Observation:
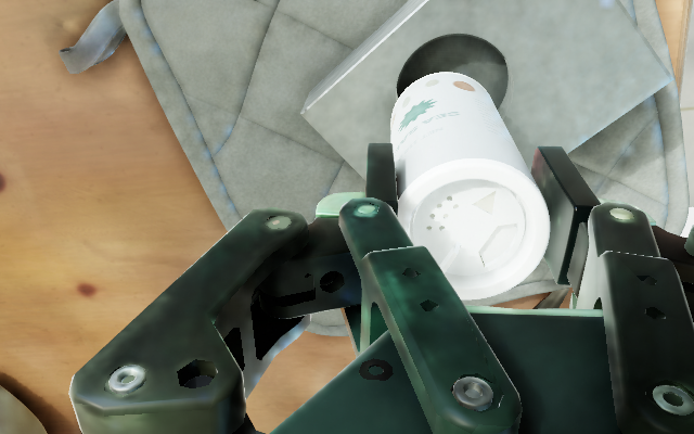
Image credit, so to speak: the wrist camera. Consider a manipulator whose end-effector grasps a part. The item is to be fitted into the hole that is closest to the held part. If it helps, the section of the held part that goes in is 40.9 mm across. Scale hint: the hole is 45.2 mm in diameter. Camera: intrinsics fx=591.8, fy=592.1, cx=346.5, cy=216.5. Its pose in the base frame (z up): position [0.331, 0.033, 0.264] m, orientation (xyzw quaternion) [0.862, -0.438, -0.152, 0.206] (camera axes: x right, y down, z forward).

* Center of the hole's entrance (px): [454, 93]
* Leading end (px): [442, 123]
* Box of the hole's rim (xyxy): [395, 33, 513, 147]
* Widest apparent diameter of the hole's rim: 120 px
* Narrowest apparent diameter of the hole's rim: 111 px
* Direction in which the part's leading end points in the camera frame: [0.07, -0.47, 0.88]
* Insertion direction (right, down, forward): [0.08, -0.49, 0.87]
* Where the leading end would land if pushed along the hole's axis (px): [442, 120]
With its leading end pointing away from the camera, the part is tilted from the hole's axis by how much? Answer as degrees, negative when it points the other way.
1
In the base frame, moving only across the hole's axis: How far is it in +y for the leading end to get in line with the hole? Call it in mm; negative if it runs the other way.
3
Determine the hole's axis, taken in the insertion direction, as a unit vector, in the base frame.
[0.00, 0.00, -1.00]
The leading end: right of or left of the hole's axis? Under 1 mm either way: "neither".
Left
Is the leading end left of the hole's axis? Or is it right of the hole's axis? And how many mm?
Left, 7 mm
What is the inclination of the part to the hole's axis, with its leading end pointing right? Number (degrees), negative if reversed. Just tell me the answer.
-1
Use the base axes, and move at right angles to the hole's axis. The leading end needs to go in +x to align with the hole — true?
Yes
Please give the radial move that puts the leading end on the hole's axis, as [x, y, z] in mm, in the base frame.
[11.3, 3.4, 0.0]
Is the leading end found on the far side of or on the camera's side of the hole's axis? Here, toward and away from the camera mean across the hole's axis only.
Far side
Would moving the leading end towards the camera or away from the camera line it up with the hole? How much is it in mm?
Towards, 10 mm
